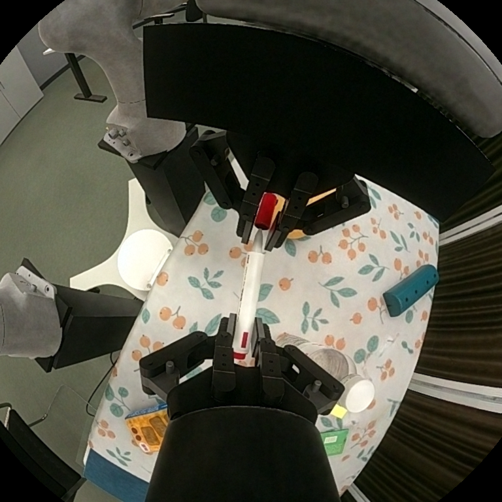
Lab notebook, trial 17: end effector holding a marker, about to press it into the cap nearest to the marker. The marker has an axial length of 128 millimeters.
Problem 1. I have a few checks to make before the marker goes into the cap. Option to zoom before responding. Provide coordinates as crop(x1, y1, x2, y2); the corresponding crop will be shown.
crop(190, 200, 290, 300)
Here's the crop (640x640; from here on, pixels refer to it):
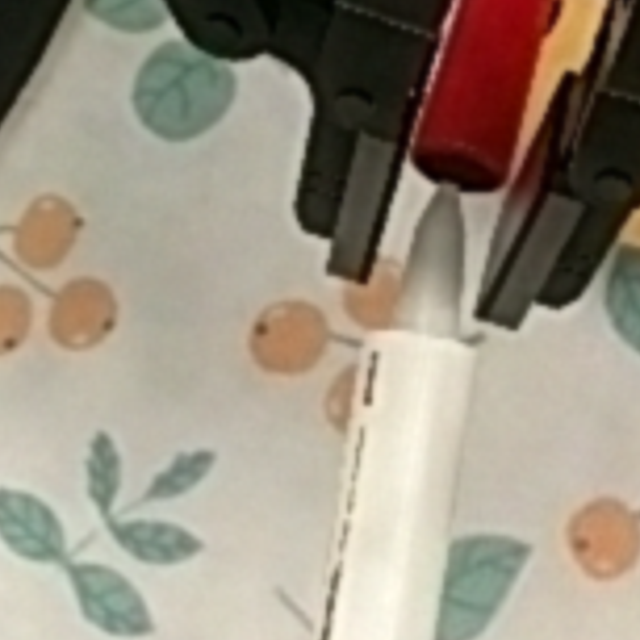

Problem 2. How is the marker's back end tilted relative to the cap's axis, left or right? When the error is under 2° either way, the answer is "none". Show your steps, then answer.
Leading end at [448, 184]
50 mm back along its center line: [396, 500]
If it were straight, that would be at [360, 489]
The difference has a component of 37.6 px right
At about 6.78 px/mm, that's 37.6 / 6.78 = 5.5 mm
Its back end leans asin(5.5 / 50) = 6° that way, so its leading end points left
Answer: right

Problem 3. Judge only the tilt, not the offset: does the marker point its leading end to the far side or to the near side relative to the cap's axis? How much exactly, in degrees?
4° to the near side

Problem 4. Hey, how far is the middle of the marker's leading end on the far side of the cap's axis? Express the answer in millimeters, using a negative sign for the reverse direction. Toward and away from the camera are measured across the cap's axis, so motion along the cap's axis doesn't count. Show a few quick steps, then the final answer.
Leading end at [448, 184], cap at [456, 173]
Gap along the axis ≈ 2.5 mm
Pushed straight in, it lands at [452, 170]
Its miss has a component of 1.4 px to the near side
Scale that way ≈ 2.52 px/mm
Offset = 1.4 / 2.52 = 0.6 mm
Answer: -0.6

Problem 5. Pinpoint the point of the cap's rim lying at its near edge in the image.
[461, 156]

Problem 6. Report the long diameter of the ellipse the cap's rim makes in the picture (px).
87

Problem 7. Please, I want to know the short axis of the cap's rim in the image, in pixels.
34

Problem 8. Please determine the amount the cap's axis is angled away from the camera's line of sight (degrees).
67

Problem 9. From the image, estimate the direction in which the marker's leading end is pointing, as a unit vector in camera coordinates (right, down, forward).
[0.16, -0.96, 0.22]

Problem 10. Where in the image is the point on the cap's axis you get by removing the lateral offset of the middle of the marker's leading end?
[452, 187]

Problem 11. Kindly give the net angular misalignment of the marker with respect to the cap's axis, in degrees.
7
